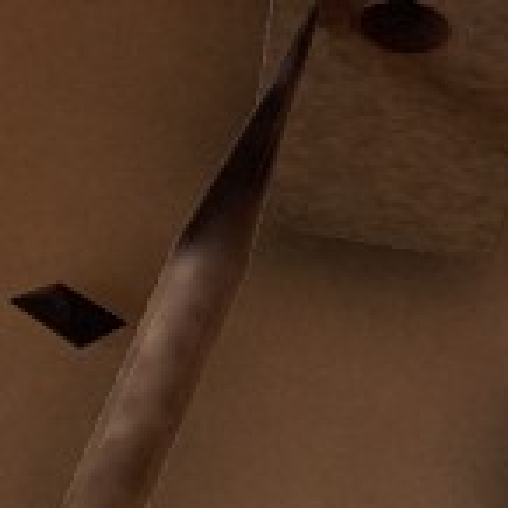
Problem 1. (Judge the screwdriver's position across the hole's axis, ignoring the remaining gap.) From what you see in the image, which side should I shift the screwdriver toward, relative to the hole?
The right
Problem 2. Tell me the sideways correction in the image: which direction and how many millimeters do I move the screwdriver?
Right, 6 mm
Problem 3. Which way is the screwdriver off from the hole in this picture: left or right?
left
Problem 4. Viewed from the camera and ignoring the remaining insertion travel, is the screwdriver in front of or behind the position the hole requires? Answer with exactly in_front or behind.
in_front
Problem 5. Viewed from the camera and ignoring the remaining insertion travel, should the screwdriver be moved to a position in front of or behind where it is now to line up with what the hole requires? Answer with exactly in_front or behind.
behind
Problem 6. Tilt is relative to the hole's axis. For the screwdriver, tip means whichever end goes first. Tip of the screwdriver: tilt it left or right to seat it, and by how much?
Left by 11°
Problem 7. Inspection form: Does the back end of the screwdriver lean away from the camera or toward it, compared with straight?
The back end leans 2° toward the camera.
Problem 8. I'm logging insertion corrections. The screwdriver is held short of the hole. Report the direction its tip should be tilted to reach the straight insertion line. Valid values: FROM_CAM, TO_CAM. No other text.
TO_CAM
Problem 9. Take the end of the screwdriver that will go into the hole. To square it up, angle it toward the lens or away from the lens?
Toward the lens
